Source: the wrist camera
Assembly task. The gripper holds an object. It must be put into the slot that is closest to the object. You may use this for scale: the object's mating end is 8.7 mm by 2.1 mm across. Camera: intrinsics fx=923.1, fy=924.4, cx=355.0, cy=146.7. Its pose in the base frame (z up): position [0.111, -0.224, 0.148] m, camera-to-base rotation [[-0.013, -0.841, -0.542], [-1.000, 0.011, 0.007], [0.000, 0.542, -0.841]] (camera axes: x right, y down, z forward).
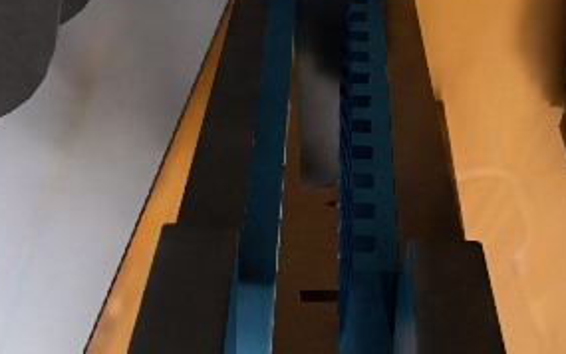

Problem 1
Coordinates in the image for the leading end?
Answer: [318, 189]

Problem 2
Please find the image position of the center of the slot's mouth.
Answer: [328, 295]

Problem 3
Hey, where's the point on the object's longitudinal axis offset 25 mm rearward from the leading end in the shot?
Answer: [326, 39]

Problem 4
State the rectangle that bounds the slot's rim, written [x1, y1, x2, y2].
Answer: [298, 289, 357, 301]

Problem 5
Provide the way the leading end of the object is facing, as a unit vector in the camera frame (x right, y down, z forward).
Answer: [-0.07, 0.79, 0.61]

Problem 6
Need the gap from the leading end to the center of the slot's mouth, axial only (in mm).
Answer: 22.7 mm

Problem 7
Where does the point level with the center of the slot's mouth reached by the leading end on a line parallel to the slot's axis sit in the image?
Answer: [323, 308]

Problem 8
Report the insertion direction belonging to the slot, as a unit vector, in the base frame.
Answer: [-1.00, 0.00, 0.00]

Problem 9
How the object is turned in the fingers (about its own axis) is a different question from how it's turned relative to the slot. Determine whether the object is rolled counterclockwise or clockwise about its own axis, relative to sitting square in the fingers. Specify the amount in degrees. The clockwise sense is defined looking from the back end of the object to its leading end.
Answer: 0°

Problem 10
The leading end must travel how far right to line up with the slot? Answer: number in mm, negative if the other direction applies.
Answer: +0.8

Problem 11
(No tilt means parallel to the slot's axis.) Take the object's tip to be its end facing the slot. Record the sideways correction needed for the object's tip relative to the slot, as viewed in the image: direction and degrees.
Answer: Right, 4°

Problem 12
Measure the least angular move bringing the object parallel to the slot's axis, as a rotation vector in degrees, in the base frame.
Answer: [0, 5, 4]

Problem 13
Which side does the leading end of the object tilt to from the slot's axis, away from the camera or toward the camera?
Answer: Away

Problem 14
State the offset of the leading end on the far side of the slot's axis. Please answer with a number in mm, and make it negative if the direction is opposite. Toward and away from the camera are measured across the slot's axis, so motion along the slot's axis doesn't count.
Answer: -2.9

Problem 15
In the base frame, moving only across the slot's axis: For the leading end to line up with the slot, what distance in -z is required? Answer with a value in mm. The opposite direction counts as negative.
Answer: +2.9
